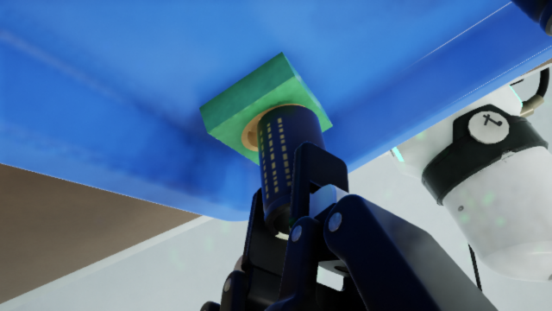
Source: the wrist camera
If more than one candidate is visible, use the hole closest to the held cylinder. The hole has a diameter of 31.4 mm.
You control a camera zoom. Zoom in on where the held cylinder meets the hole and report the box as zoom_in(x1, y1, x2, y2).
zoom_in(210, 70, 340, 200)
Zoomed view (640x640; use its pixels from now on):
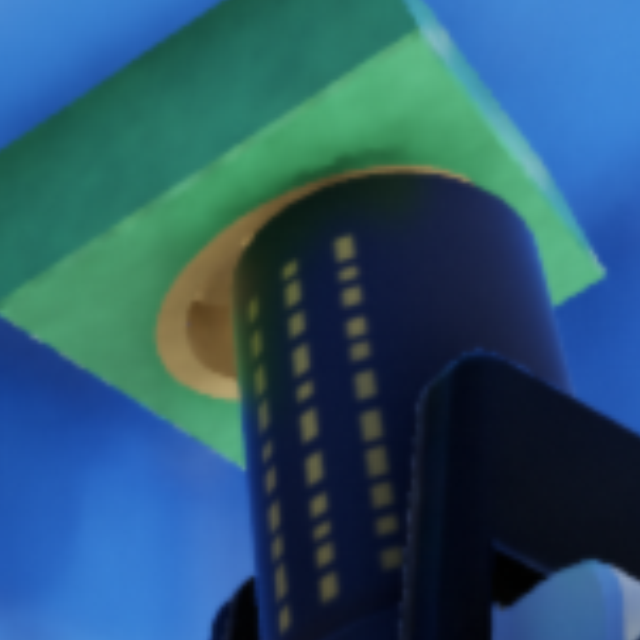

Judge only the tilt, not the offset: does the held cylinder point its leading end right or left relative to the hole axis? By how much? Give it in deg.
Right, 11°

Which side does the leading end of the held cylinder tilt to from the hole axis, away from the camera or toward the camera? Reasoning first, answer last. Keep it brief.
If it were straight, the held cylinder would be seen about 58° from end-on
It's seen about 46° from end-on
Its back end leans 58 - 46 = 12° toward the camera, so its leading end points away from the camera
Answer: Away

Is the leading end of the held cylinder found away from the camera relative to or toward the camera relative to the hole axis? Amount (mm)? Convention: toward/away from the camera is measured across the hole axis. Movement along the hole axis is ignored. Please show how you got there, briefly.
Leading end at (384, 282), hole at (330, 291)
Gap along the axis ≈ 6.7 mm
Pushed straight in, it lands at (360, 230)
Its miss has a component of 42.4 px toward the camera
Scale that way ≈ 5.38 px/mm
Offset = 42.4 / 5.38 = 7.9 mm
Answer: Toward, 7.9 mm

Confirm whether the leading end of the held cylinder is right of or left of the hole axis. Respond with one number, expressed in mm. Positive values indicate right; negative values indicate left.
5.3

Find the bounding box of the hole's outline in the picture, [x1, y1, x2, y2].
[185, 188, 470, 383]

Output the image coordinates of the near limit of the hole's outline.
(291, 212)

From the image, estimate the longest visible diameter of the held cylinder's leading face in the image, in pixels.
311 px

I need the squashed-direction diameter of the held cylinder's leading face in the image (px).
217 px

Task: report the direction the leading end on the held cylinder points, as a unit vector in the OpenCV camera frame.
[-0.10, -0.76, 0.64]

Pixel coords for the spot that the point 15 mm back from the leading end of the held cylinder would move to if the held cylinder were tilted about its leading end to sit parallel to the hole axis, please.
(443, 405)

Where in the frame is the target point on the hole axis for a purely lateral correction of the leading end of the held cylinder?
(353, 342)
